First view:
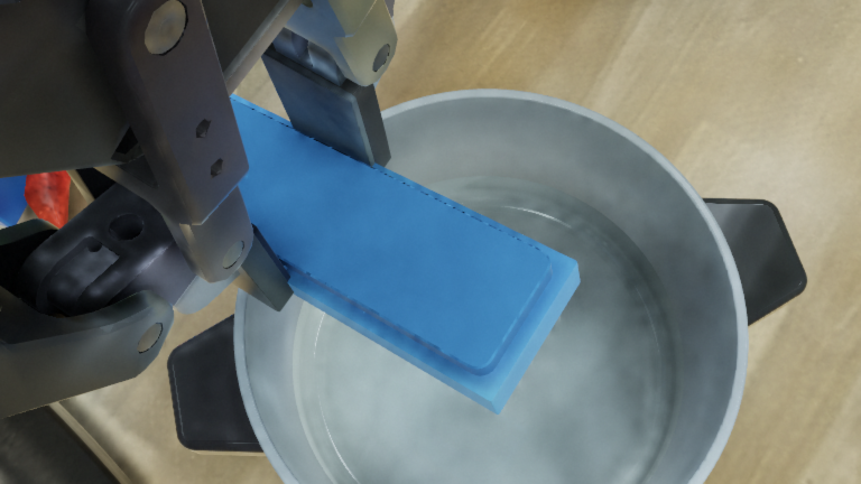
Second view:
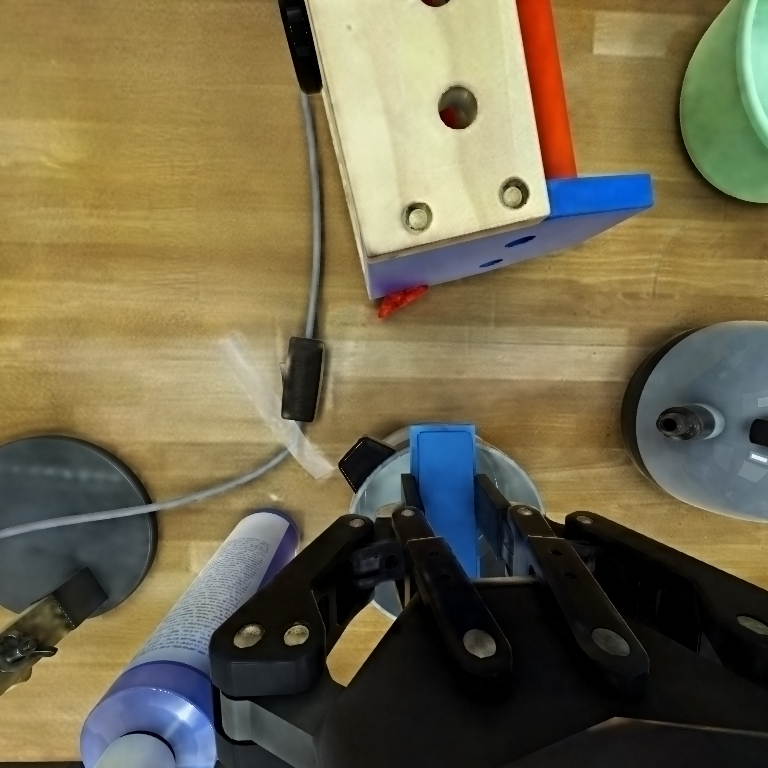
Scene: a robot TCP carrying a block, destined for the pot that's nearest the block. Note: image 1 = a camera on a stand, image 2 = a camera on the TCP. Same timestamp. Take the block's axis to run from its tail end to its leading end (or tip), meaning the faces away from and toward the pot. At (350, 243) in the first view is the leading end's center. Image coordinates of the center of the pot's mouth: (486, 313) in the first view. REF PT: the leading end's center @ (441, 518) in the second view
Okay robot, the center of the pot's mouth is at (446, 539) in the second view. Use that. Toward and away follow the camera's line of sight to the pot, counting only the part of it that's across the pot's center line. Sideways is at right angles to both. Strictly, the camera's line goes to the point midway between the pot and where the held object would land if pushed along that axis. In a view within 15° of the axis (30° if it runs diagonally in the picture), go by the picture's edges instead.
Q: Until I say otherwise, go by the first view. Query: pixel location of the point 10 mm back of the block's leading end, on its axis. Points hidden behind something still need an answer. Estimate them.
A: (336, 222)
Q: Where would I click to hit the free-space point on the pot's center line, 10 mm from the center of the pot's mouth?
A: (486, 301)
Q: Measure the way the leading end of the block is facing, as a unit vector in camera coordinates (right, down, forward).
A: [0.21, 0.43, 0.88]
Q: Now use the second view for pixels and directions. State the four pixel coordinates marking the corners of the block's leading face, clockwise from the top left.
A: (409, 425), (469, 424), (475, 616), (413, 618)
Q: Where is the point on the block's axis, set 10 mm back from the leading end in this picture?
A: (446, 525)
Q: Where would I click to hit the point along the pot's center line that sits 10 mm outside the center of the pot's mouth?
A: (450, 549)
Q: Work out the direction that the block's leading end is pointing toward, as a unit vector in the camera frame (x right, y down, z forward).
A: [-0.02, 0.08, 1.00]
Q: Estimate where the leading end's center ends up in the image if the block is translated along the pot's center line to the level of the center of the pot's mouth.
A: (432, 493)
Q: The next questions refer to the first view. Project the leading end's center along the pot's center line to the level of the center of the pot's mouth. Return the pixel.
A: (366, 283)
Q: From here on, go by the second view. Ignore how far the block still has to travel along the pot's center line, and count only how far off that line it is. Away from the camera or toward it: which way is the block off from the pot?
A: toward
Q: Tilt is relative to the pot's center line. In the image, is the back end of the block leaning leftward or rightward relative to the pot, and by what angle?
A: Rightward, 4°
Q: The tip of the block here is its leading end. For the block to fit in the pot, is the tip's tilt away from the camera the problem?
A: Yes
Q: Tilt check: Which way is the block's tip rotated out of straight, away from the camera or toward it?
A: The tip is rotated 10° away from the camera.
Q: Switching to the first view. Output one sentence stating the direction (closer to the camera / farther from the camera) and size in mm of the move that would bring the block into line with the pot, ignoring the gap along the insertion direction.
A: Move it 13.7 mm closer to the camera.
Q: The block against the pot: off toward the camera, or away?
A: away
